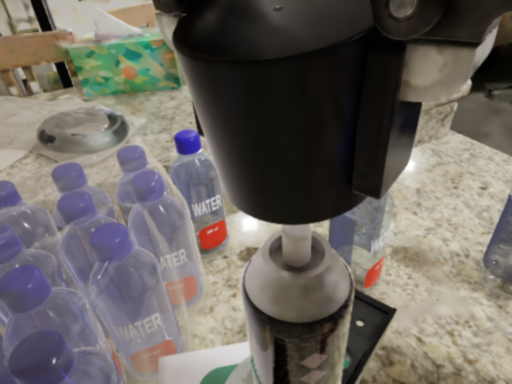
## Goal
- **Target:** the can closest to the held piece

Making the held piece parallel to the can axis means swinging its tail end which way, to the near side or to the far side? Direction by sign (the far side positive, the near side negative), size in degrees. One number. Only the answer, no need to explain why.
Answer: 9.9
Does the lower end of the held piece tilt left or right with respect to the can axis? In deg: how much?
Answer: right, 5.9°
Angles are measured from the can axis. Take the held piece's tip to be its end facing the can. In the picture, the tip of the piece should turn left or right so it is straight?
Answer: left
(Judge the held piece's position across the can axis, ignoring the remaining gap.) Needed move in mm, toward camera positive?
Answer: -10.4 mm
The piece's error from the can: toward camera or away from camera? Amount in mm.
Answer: Toward camera, 10.4 mm.
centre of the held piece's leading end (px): [298, 163]
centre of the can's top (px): [296, 226]
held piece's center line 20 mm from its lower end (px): [291, 110]
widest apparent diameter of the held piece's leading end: 163 px
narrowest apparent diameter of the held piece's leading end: 108 px
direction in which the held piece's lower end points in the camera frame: [0.18, 0.69, 0.70]
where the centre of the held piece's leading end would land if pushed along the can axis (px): [298, 244]
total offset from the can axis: 10.4 mm
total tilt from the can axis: 11.5°
